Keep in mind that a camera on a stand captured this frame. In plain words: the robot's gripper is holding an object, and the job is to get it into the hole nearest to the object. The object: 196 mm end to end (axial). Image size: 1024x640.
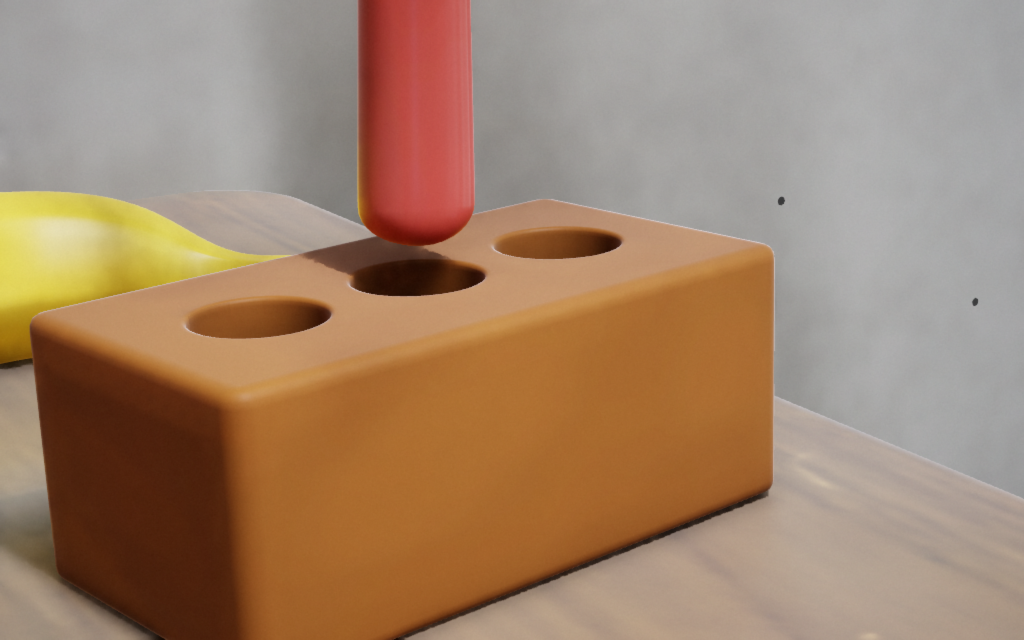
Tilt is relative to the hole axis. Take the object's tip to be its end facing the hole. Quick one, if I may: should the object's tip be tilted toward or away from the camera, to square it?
Away

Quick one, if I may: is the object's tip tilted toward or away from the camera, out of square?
Toward

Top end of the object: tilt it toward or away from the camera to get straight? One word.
toward

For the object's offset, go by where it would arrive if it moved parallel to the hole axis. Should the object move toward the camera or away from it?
toward
